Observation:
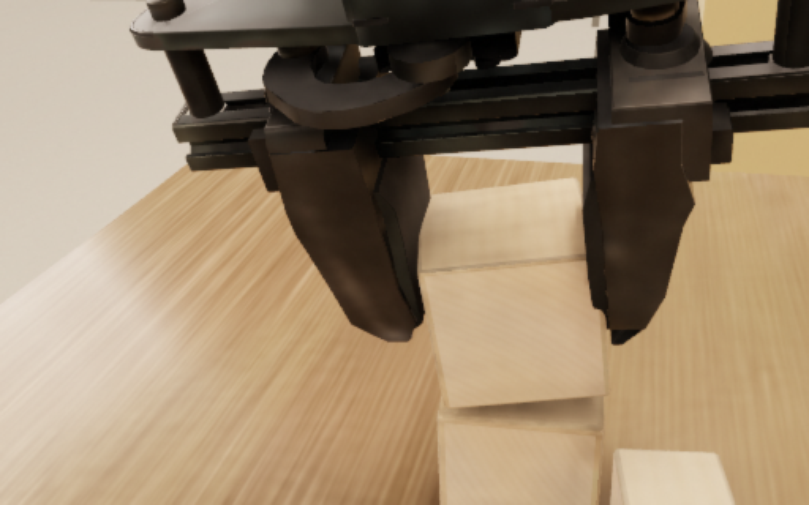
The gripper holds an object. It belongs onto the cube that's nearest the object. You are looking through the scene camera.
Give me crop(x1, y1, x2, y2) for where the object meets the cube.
crop(400, 180, 720, 500)
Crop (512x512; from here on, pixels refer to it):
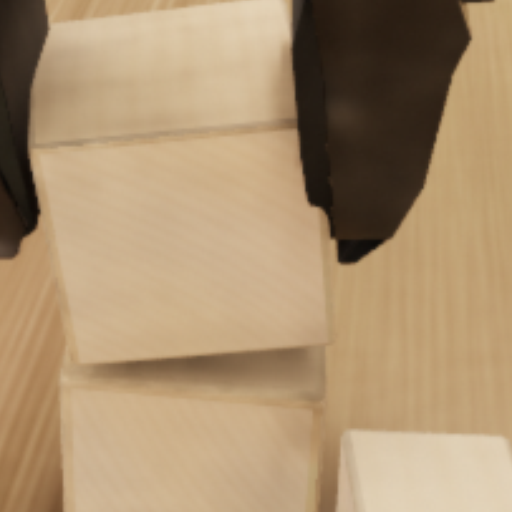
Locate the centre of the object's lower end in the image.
(190, 277)
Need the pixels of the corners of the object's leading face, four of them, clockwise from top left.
(66, 219), (300, 194), (338, 345), (66, 371)
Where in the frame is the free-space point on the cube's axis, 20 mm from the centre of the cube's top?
(200, 175)
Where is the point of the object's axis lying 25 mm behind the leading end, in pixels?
(170, 104)
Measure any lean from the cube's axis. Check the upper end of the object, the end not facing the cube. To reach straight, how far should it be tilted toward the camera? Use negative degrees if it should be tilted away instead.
-4°
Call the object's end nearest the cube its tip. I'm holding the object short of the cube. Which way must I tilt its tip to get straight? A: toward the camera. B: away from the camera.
A
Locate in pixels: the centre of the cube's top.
(197, 314)
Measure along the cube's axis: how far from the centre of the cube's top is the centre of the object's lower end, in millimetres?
5.4 mm
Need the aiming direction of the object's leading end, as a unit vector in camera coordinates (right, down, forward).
[0.16, 0.85, 0.51]
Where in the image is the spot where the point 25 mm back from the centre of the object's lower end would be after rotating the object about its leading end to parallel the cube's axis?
(194, 96)
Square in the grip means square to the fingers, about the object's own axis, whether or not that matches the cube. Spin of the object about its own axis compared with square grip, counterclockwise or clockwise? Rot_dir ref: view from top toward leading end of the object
Counterclockwise
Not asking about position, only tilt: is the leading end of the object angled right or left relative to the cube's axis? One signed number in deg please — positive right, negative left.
+6
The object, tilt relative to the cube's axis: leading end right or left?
Right
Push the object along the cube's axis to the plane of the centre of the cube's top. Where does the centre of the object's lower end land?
(189, 313)
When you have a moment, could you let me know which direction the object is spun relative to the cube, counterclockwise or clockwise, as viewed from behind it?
Counterclockwise
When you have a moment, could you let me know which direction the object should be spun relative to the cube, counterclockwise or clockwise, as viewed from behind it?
Clockwise
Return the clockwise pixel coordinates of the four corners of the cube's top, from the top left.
(87, 242), (324, 257), (328, 401), (54, 378)
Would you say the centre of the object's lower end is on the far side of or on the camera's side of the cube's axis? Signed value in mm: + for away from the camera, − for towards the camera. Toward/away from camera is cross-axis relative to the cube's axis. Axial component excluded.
+0.2
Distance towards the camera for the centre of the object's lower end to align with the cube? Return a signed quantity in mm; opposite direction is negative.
+0.2
